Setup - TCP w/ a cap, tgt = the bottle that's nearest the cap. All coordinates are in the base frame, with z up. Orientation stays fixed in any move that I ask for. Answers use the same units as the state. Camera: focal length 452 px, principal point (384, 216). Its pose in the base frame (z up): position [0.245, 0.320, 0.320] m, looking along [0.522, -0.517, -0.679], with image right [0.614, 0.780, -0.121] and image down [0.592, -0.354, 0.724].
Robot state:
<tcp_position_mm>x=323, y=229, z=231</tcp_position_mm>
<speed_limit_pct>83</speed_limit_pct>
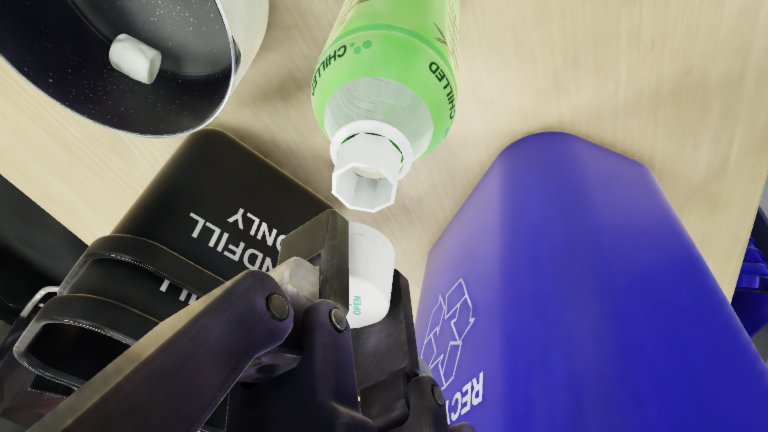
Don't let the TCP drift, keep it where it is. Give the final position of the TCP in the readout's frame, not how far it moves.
x=323, y=229, z=231
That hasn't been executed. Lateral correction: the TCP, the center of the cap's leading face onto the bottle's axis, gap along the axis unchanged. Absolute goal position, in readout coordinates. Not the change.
x=320, y=233, z=231
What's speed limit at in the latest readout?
83%
